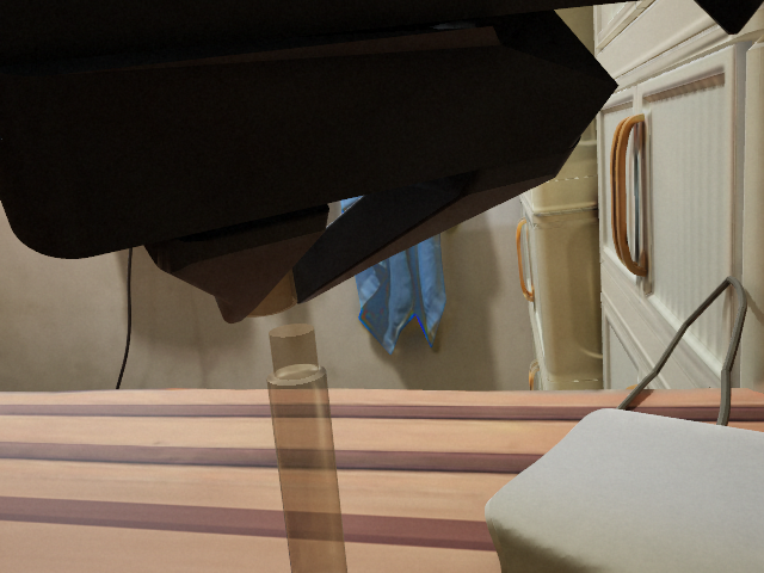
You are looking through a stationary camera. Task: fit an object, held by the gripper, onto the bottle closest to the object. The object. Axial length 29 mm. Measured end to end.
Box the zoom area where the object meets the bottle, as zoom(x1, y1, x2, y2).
zoom(200, 230, 360, 390)
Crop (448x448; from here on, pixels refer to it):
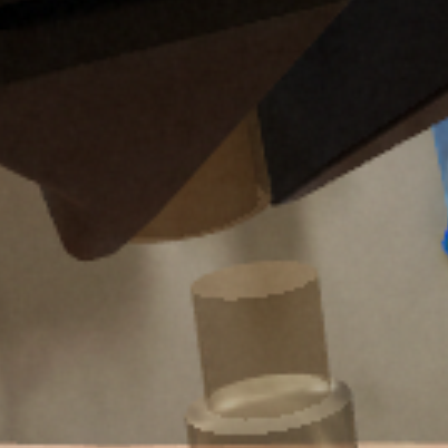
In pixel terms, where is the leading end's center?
(187, 211)
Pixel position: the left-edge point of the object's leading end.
(101, 226)
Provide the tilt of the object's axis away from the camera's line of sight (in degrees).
72°
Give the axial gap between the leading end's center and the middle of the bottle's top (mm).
6.4 mm
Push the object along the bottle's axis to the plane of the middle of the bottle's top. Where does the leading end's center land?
(197, 285)
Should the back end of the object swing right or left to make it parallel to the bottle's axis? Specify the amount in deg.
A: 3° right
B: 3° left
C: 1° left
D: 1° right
A
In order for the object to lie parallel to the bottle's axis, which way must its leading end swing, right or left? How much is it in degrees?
left, 3°
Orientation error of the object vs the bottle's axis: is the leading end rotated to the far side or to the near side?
far side
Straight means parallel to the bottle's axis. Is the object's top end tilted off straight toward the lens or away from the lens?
Toward the lens, 5 degrees.
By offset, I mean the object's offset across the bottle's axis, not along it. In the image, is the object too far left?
Yes
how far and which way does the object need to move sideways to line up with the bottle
4.7 mm right
